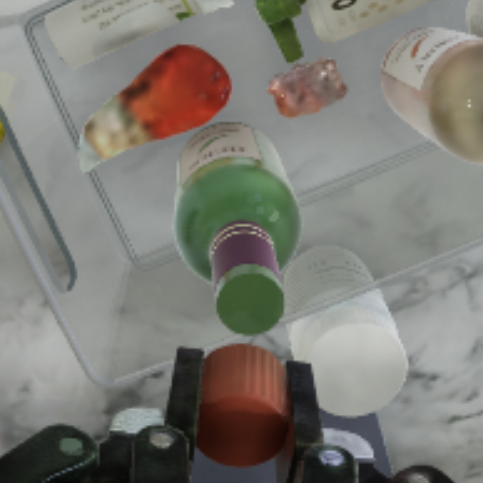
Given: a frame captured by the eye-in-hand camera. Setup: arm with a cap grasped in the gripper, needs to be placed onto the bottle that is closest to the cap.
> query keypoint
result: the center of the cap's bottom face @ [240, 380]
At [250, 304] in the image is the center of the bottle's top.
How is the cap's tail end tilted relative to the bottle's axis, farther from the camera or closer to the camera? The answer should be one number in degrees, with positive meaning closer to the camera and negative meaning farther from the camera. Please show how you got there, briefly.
If it were straight, the cap would be seen about 30° from end-on
It's seen about 36° from end-on
Its tail end leans 36 - 30 = 6° farther from the camera, so its leading end points closer to the camera
Final answer: -6

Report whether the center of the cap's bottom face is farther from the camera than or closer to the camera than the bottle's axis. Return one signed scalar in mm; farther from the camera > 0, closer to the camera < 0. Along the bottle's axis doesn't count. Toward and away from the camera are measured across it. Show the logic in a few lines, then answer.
Leading end at [240, 380], bottle at [250, 304]
Gap along the axis ≈ 34.9 mm
Pushed straight on, it lands at [234, 324]
Its miss has a component of 17.1 px farther from the camera
Scale that way ≈ 3.01 px/mm
Offset = 17.1 / 3.01 = 5.7 mm
Final answer: 5.7

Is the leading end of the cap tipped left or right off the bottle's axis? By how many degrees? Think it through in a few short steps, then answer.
Leading end at [240, 380]
20 mm back along its center line: [239, 429]
If it were straight, that would be at [245, 421]
The difference has a component of 6.9 px left
At about 4.2 px/mm, that's 6.9 / 4.2 = 1.6 mm
Its tail end leans asin(1.6 / 20) = 5° that way, so its leading end points right
Final answer: Right, 5 degrees

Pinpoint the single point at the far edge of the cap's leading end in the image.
[246, 415]

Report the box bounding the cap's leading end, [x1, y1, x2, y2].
[194, 342, 286, 415]

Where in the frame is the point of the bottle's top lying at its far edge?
[254, 335]

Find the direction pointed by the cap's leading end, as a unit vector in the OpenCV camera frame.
[-0.03, -0.33, 0.94]

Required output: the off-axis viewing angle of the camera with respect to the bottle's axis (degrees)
24 degrees

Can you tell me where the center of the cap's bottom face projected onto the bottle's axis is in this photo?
[259, 359]
